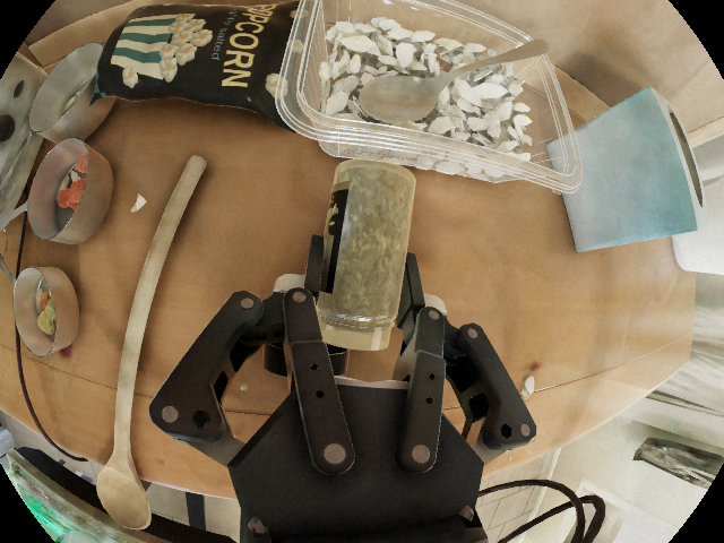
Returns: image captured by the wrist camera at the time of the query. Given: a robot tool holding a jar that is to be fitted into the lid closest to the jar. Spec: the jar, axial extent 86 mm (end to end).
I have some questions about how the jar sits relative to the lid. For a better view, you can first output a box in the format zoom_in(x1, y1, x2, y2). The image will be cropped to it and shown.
zoom_in(220, 90, 550, 420)
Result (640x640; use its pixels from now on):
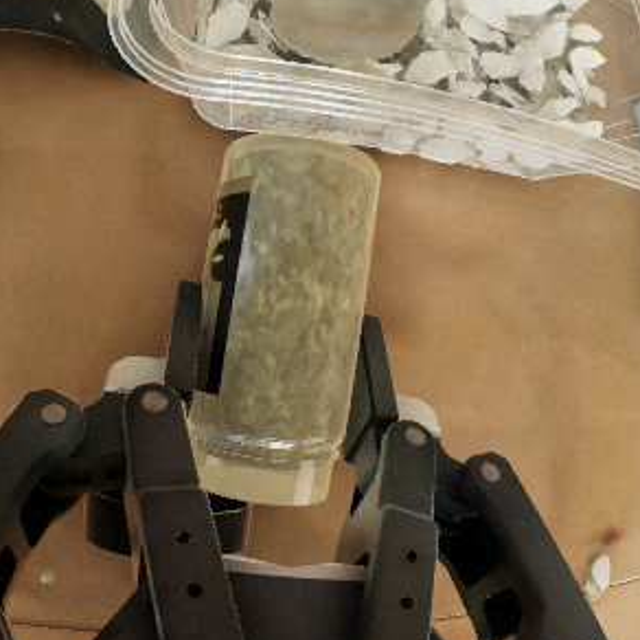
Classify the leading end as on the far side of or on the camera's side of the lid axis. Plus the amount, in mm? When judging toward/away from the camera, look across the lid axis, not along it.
Unclear from this view: probably between 11.0 mm to the camera's side and 2.0 mm to the far side. A closer look or another angle would help.
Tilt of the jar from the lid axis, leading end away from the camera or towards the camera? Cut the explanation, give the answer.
away
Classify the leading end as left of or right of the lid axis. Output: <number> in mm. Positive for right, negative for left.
22.1
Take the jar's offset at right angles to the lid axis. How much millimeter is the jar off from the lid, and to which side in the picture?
22.1 mm to the right
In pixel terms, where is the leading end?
(255, 483)
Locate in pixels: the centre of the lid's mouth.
(169, 493)
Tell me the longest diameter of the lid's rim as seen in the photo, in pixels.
158
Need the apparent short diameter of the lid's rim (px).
30
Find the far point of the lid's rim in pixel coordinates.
(175, 480)
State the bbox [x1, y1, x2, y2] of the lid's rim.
[90, 477, 247, 512]
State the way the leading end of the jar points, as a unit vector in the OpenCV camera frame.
[-0.15, 0.99, -0.02]
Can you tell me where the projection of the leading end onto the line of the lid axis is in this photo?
(171, 471)
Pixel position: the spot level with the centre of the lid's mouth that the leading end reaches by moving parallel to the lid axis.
(252, 505)
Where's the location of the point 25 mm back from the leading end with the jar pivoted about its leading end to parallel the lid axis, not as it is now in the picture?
(266, 388)
